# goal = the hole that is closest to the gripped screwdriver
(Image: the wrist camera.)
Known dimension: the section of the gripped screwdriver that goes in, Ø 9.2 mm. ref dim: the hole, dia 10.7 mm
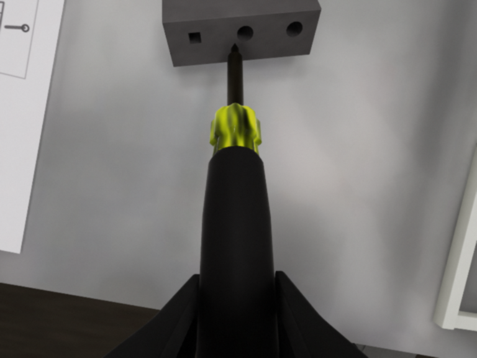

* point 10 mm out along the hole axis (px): [247, 44]
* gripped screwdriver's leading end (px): [234, 42]
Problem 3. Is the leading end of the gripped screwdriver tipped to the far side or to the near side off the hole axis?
far side
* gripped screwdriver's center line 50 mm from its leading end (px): [235, 100]
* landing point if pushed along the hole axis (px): [233, 37]
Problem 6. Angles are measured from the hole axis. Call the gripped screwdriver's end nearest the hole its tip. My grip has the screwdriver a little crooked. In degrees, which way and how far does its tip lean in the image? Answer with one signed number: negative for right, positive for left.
-6.3°
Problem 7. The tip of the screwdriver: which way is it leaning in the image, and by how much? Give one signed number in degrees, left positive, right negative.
-6.3°
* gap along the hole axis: 6 mm
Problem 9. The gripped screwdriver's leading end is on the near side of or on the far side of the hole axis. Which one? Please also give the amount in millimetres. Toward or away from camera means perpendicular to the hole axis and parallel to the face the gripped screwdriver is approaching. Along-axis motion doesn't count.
0 mm
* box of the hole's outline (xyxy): [236, 25, 253, 41]
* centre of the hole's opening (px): [245, 33]
